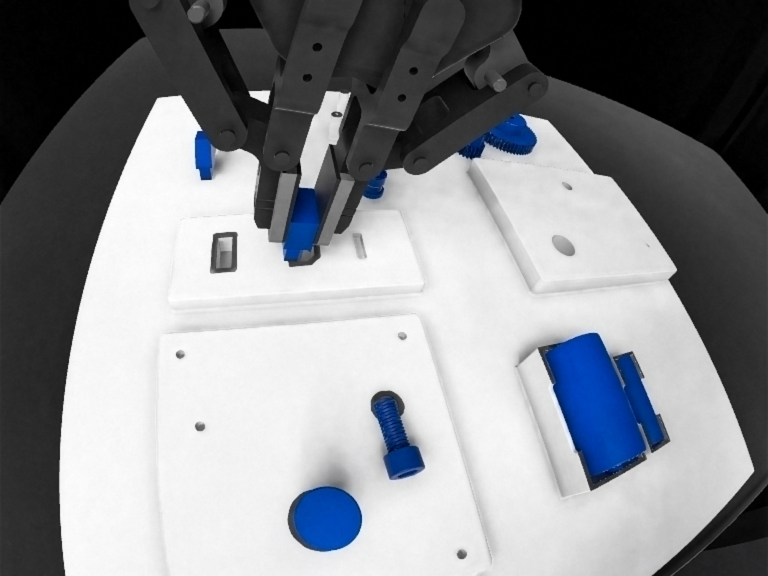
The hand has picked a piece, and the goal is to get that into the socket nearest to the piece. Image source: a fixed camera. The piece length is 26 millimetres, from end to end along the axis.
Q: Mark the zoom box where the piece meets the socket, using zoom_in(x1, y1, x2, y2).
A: zoom_in(230, 160, 370, 300)
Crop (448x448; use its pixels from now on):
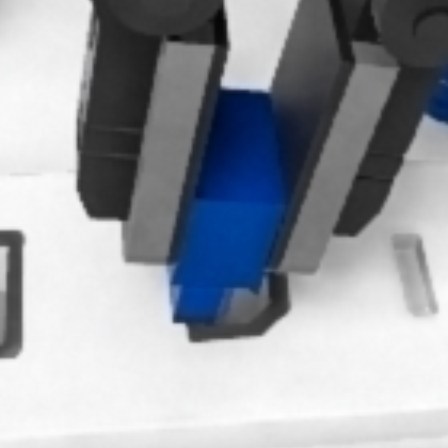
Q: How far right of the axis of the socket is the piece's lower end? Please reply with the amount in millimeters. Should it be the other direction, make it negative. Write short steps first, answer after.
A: Bottom at [195, 277], socket at [233, 276]
Gap along the axis ≈ 5.1 mm
Pushed straight in, it lands at [195, 301]
Its miss has a component of 36.8 px left
Scale that way ≈ 6.85 px/mm
Offset = 36.8 / 6.85 = 5.4 mm
=> -5.4
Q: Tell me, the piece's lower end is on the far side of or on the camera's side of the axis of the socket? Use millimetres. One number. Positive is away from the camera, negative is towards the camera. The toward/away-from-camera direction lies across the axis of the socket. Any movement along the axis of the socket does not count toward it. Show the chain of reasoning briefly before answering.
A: Bottom at [195, 277], socket at [233, 276]
Gap along the axis ≈ 5.1 mm
Pushed straight in, it lands at [195, 301]
Its miss has a component of 26.0 px towards the camera
Scale that way ≈ 5.22 px/mm
Offset = 26.0 / 5.22 = 5.0 mm
=> -5.0
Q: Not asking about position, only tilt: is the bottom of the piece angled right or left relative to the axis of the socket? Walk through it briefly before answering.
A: Bottom at [195, 277]
20 mm back along its center line: [222, 177]
If it were straight, that would be at [198, 174]
The difference has a component of 24.2 px right
At about 7.75 px/mm, that's 24.2 / 7.75 = 3.1 mm
Its upper end leans asin(3.1 / 20) = 9° that way, so its bottom points left
=> left
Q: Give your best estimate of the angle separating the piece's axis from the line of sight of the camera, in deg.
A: 42 deg
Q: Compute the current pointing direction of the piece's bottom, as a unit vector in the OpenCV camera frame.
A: [-0.35, 0.56, 0.75]
